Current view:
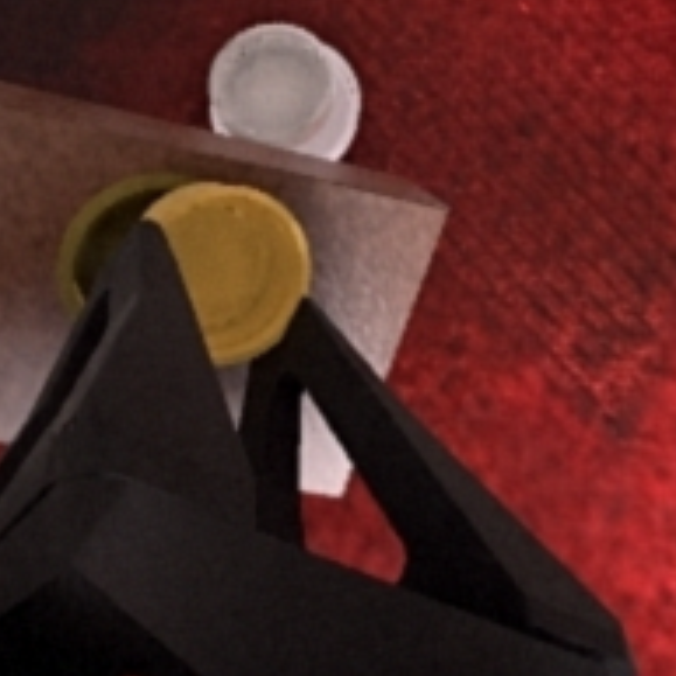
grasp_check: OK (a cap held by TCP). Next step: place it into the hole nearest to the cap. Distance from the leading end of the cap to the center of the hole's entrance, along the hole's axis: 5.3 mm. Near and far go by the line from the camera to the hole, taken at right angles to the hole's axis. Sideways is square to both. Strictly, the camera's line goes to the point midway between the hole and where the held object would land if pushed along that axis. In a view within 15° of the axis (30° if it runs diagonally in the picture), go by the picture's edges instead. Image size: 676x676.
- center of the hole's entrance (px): [158, 270]
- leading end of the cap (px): [201, 261]
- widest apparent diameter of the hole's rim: 169 px
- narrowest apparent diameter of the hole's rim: 155 px
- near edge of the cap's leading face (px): [168, 191]
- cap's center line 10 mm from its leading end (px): [219, 273]
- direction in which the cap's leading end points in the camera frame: [-0.25, -0.19, 0.95]
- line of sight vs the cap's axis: 22.2°
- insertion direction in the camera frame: [-0.13, -0.32, 0.94]
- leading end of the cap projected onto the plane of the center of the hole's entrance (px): [196, 252]
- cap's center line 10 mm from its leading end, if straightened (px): [212, 281]
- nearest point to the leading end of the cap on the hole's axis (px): [162, 280]
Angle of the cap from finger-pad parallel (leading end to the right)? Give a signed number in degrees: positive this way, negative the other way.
0.2
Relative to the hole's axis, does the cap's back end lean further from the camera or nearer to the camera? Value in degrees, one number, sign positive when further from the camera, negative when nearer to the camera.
-4.0
